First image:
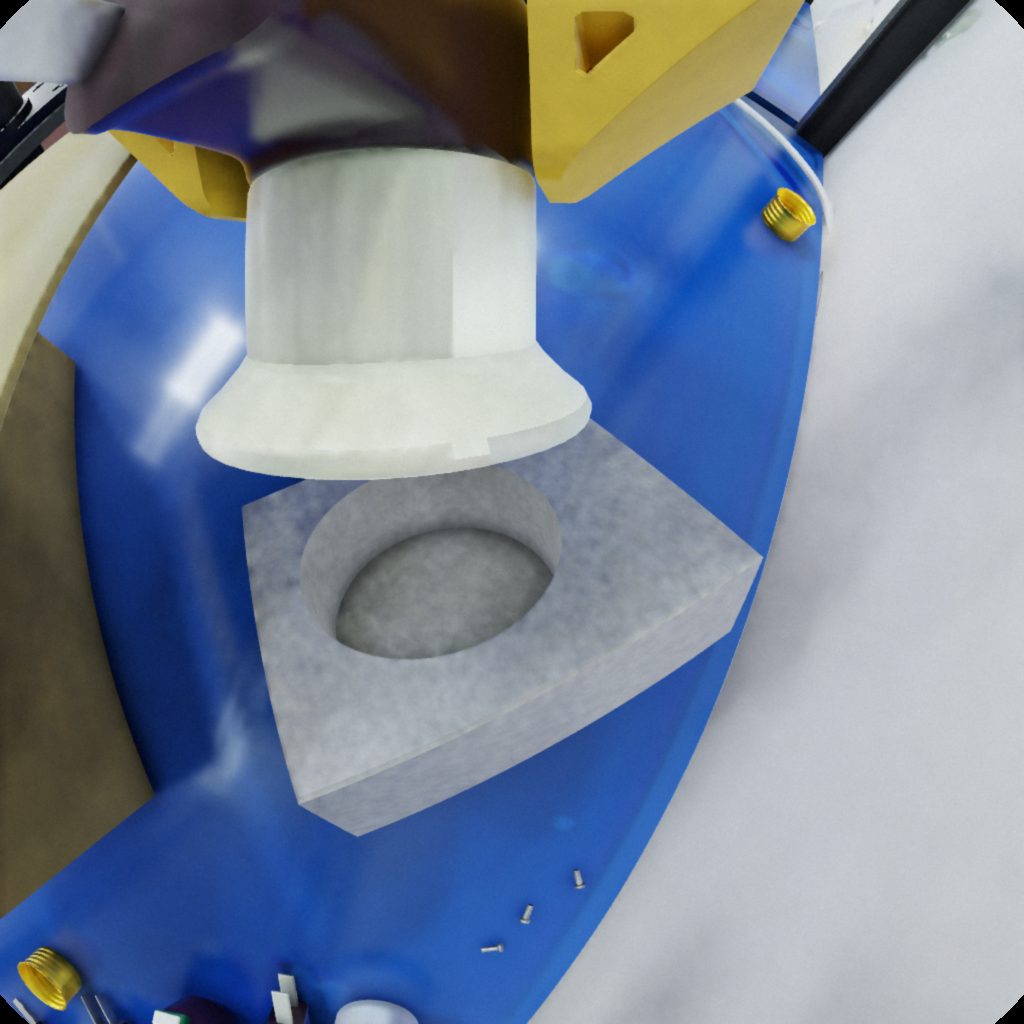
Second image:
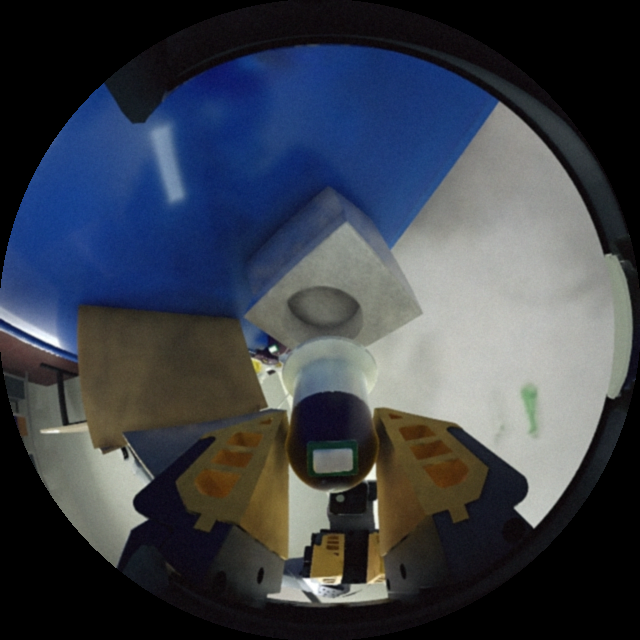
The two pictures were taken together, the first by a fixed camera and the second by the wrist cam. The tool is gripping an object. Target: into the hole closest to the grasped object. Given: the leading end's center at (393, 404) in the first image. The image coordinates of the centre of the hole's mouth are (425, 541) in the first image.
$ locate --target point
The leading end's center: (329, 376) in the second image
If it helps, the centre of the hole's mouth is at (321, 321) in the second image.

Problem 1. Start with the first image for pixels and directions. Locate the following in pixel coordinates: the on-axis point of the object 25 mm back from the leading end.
(391, 203)

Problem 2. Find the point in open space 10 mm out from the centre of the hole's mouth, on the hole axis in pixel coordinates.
(413, 500)

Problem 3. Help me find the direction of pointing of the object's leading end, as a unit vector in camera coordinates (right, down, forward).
[-0.04, 0.88, 0.47]

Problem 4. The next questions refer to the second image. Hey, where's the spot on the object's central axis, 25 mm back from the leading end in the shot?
(331, 413)

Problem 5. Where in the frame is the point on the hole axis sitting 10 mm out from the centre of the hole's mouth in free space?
(321, 333)

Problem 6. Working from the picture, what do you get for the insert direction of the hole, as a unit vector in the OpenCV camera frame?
[0.06, -0.66, 0.75]

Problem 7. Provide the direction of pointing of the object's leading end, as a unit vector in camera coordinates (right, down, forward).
[0.01, -0.43, 0.90]

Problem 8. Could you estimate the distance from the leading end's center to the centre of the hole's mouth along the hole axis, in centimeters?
3.35 cm

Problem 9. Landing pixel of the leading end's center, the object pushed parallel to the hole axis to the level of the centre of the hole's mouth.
(331, 330)

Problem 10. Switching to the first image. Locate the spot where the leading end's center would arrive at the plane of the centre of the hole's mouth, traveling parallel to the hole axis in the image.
(439, 577)

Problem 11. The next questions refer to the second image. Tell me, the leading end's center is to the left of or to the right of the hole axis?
right

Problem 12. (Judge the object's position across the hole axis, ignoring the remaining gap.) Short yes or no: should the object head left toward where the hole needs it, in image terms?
Yes

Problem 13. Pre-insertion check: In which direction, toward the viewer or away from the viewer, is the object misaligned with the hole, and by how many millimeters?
Away from the viewer, 7.3 mm

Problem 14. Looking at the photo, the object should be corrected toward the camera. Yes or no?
Yes

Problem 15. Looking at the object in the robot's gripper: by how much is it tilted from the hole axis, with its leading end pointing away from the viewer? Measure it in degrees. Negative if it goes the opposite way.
16

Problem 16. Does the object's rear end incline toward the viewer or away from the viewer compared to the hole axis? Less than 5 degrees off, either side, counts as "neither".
toward

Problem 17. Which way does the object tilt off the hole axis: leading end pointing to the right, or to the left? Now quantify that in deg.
left, 2 degrees

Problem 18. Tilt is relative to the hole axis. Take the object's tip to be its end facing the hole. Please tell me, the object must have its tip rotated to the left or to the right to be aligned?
To the right.

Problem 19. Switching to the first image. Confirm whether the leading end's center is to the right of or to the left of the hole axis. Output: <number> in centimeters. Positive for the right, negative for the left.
0.06
